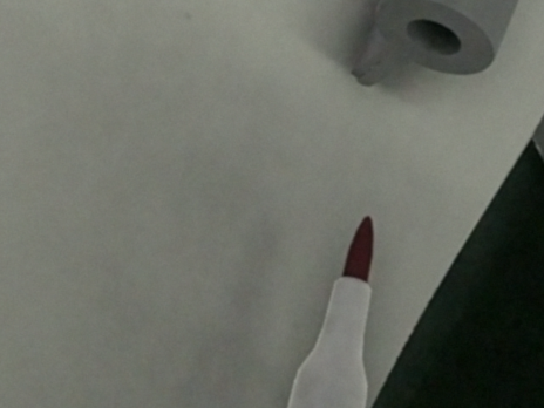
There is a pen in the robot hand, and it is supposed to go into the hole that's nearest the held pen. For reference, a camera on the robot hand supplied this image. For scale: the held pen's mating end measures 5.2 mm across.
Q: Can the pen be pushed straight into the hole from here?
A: Not yet. Tilt the pen's back end 11 deg to the left, pivoting on its leading end. Move the pen 1.7 mm to the left. Then guide it straight in.
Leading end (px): (368, 215)
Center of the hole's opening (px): (433, 37)
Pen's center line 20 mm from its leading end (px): (335, 369)
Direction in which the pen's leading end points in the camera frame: [0.24, -0.85, 0.46]
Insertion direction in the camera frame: [0.41, -0.79, 0.45]
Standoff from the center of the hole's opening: 28.5 mm
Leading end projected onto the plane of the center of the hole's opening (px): (445, 41)
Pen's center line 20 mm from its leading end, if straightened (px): (306, 358)
